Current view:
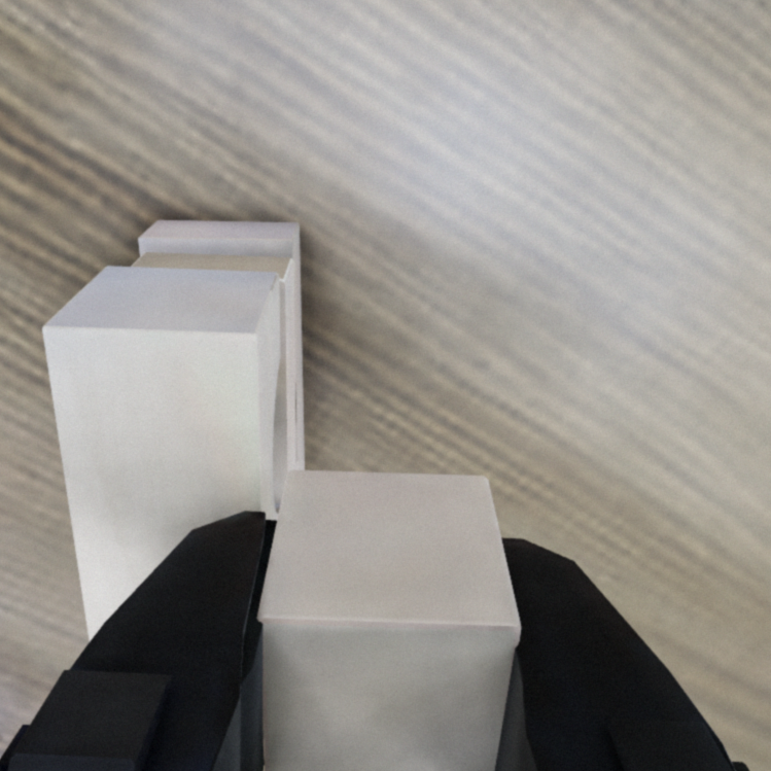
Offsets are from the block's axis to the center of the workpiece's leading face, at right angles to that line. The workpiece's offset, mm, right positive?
34 mm
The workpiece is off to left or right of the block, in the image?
Right
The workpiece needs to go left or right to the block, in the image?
Left
